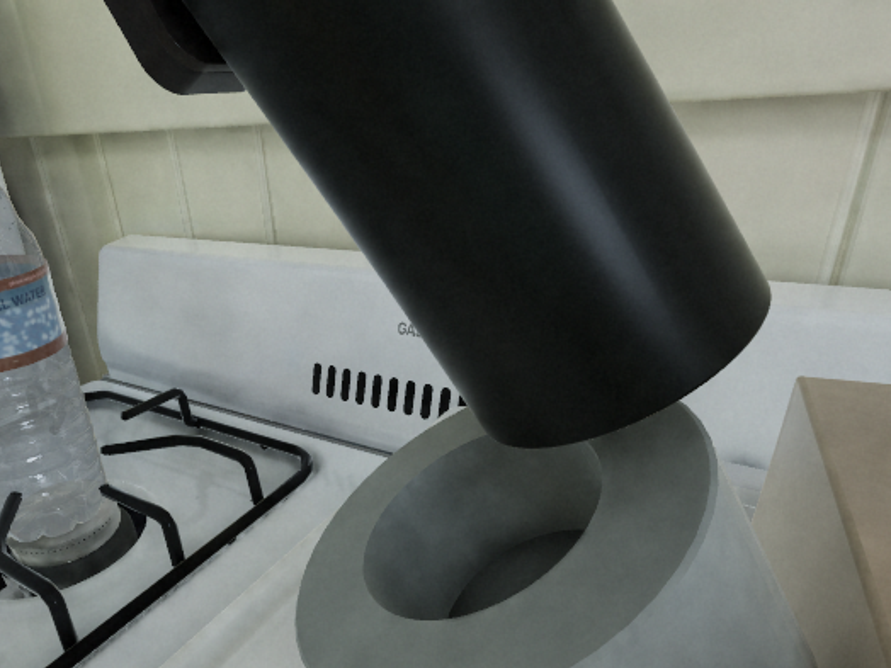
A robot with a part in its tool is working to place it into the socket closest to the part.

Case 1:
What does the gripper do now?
Tilt the part's back end 3° to the right and 4° toward the viewer, pivoting on its leading end. Move the part 29.2 mm to the left. Then push it straight in.
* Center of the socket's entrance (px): (472, 511)
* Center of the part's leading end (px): (609, 356)
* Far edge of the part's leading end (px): (568, 323)
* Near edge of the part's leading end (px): (674, 408)
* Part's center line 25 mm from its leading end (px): (518, 209)
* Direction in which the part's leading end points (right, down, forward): [0.60, 0.76, 0.27]
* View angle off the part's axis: 65°
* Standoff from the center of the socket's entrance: 12.6 mm
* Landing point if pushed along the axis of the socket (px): (643, 423)
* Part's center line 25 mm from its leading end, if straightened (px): (530, 204)
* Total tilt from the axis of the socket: 5°
